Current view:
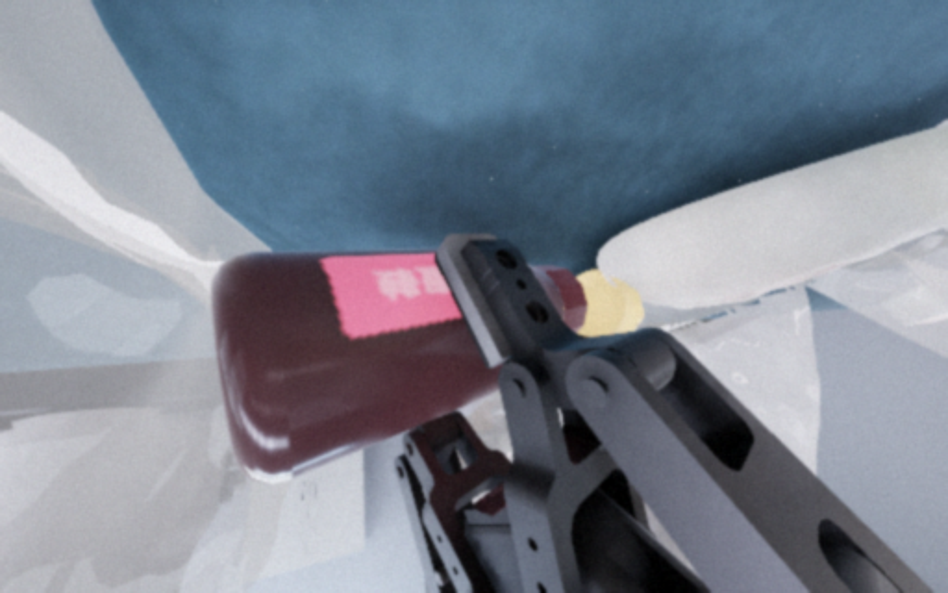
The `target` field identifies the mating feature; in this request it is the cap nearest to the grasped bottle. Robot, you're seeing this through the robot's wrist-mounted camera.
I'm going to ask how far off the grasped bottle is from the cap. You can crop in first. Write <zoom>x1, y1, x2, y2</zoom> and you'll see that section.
<zoom>310, 40, 800, 530</zoom>
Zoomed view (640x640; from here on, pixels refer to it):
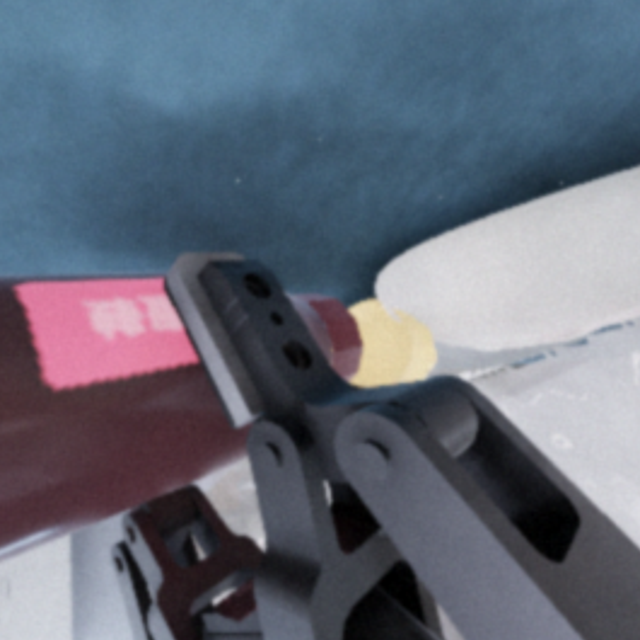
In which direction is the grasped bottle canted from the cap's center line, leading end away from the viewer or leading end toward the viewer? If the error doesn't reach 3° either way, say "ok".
Away
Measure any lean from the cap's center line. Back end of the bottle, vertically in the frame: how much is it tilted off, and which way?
13°, down
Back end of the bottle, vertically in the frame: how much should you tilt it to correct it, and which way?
13°, up
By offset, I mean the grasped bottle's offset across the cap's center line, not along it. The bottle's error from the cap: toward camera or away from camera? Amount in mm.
Toward camera, 8.3 mm.
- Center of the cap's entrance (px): (366, 346)
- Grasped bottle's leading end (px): (318, 343)
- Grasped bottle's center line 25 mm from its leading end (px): (271, 353)
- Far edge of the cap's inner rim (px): (332, 341)
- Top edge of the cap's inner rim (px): (374, 303)
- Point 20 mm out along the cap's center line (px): (336, 341)
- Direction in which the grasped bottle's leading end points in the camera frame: [0.78, -0.12, 0.62]
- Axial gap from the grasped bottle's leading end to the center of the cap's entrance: 39.7 mm
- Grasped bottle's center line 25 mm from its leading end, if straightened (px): (267, 334)
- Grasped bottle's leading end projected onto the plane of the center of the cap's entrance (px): (382, 354)
